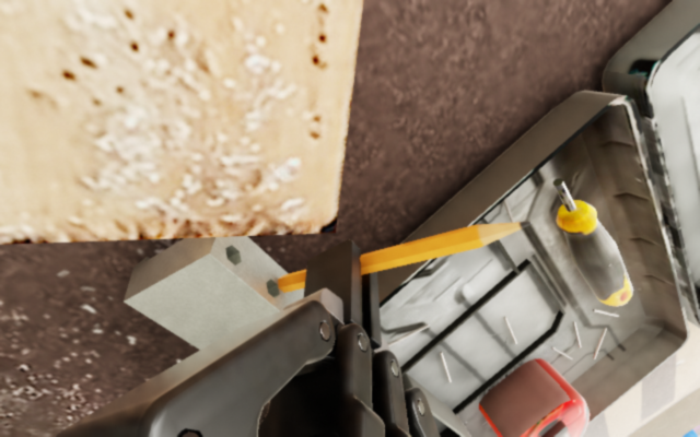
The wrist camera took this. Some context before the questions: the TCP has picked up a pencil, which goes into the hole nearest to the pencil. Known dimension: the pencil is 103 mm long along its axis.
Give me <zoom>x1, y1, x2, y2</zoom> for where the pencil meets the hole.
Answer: <zoom>230, 240, 340, 350</zoom>
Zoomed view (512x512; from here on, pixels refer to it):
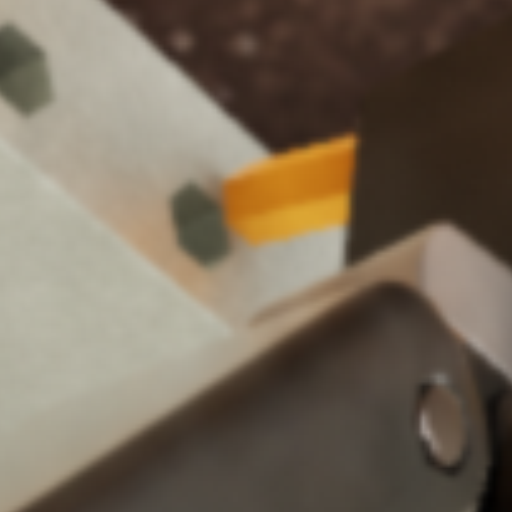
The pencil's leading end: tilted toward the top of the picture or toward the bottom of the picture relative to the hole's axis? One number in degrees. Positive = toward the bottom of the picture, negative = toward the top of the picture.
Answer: -9
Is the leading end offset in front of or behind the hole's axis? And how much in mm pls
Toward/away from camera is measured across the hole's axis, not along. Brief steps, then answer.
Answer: Leading end at (250, 204), hole at (200, 226)
Gap along the axis ≈ 2.1 mm
Pushed straight in, it lands at (233, 212)
Its miss has a component of 35.8 px away from the viewer
Scale that way ≈ 6.02 px/mm
Offset = 35.8 / 6.02 = 5.9 mm
=> behind, 5.9 mm
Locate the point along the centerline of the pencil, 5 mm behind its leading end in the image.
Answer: (289, 194)
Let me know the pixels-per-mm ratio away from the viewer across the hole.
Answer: 6.2
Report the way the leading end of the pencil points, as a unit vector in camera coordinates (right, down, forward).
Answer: [-0.81, 0.27, 0.52]
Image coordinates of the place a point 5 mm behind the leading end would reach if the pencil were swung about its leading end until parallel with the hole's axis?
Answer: (292, 184)
